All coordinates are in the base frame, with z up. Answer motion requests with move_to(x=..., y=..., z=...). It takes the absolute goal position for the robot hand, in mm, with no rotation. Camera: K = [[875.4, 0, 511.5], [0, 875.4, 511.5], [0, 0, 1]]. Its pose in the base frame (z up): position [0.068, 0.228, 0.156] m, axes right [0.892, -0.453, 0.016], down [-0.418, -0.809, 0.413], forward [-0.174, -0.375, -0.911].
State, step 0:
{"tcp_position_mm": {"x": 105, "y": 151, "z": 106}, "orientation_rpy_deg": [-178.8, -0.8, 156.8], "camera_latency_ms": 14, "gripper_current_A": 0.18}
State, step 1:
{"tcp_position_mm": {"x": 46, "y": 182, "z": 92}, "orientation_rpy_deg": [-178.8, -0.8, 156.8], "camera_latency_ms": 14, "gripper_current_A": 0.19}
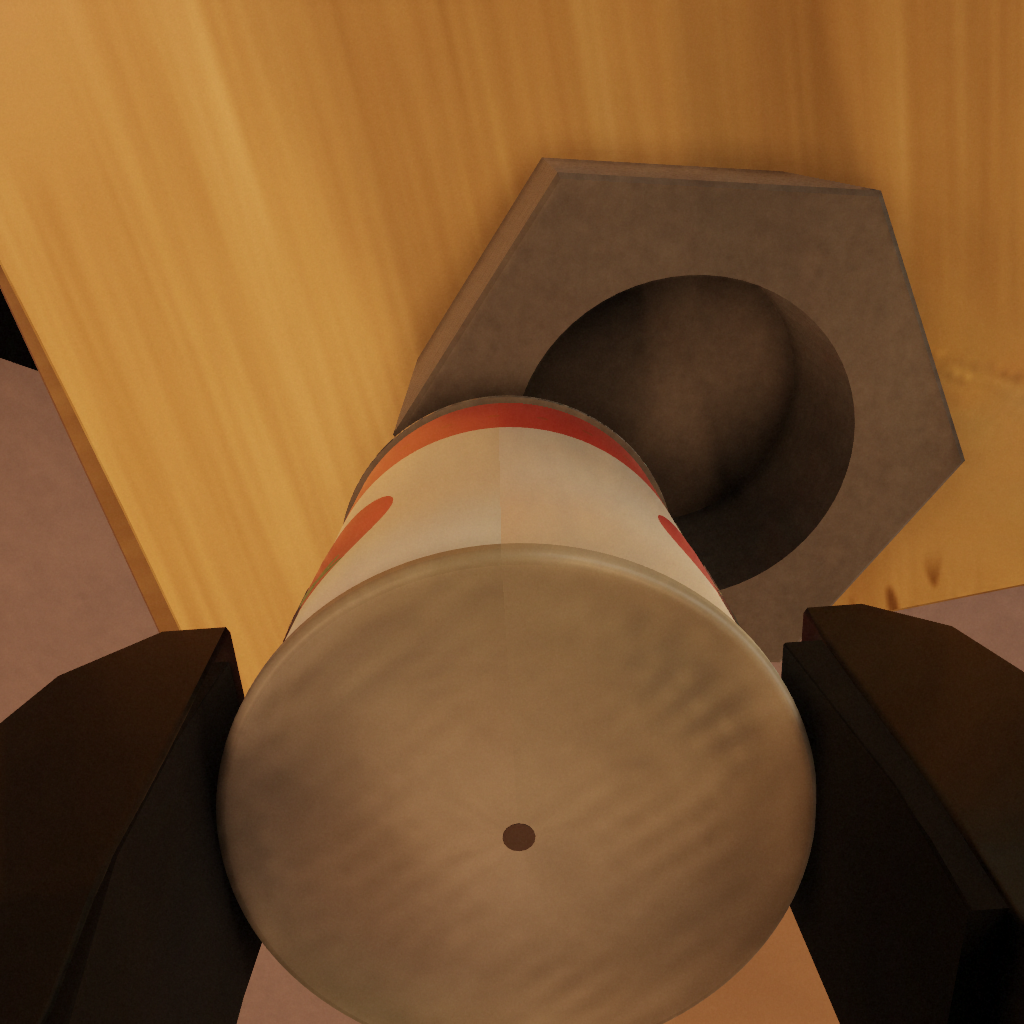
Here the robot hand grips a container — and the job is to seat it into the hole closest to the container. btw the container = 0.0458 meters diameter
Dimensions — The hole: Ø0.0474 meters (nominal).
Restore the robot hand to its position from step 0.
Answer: move_to(x=105, y=151, z=106)
